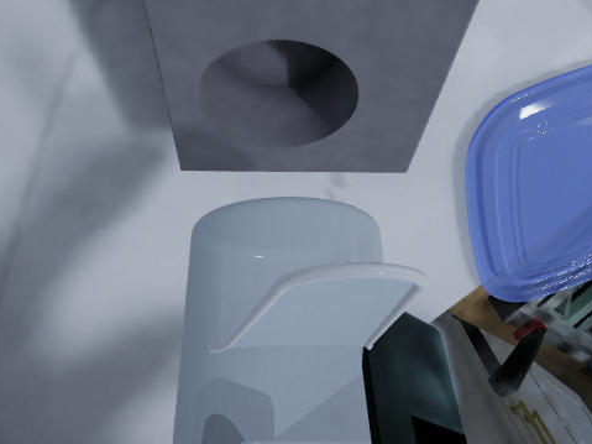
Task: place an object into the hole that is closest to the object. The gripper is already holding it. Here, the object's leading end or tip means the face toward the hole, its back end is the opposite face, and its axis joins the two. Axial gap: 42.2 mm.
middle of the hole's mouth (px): (278, 100)
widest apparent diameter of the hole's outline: 162 px
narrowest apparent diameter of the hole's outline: 107 px
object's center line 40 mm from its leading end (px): (288, 409)
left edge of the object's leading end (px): (195, 227)
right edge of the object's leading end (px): (375, 225)
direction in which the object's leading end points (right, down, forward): [-0.02, -0.89, 0.45]
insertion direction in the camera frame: [-0.02, -0.81, 0.59]
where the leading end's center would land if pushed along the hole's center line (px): (283, 97)
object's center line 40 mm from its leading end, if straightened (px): (288, 406)
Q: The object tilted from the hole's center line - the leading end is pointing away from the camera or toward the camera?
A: toward
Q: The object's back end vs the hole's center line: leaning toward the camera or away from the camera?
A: away
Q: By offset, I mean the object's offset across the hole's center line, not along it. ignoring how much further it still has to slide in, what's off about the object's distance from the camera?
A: it's too close
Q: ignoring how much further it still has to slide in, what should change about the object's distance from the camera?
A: make it farther
